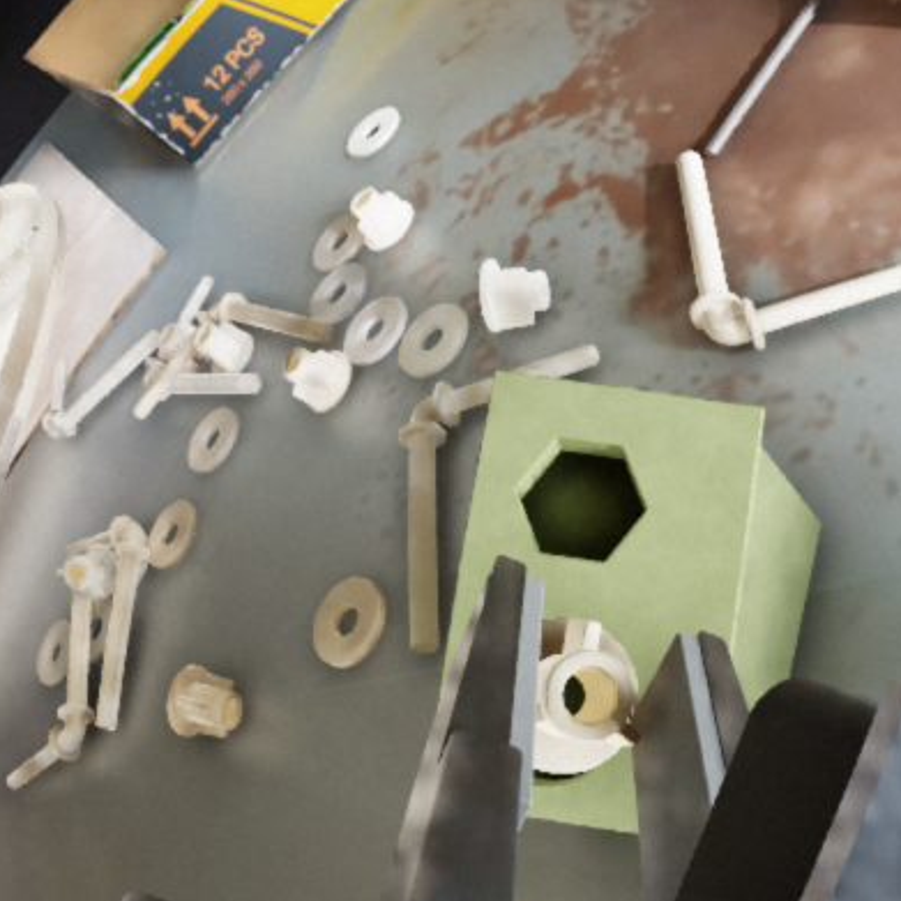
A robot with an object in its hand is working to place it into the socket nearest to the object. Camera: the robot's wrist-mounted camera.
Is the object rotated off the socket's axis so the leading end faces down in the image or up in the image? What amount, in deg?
1.1° down
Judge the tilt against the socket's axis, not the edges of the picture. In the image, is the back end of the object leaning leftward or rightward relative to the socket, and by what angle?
Rightward, 18.0°
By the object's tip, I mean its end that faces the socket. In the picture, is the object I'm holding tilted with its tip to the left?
Yes
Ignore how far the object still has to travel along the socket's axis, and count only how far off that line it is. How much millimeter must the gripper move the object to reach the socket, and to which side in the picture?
4.8 mm to the left
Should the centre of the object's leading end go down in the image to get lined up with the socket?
yes
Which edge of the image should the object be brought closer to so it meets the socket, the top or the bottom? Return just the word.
bottom
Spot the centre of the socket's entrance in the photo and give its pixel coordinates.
(546, 716)
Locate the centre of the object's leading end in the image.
(560, 695)
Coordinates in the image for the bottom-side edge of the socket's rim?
(546, 786)
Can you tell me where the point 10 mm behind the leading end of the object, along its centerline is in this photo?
(575, 695)
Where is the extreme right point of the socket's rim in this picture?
(616, 718)
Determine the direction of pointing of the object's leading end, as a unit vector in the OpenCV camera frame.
[-0.34, 0.19, 0.92]
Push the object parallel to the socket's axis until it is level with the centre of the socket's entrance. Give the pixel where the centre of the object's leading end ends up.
(573, 693)
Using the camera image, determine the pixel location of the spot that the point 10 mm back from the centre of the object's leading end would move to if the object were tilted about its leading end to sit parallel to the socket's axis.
(554, 696)
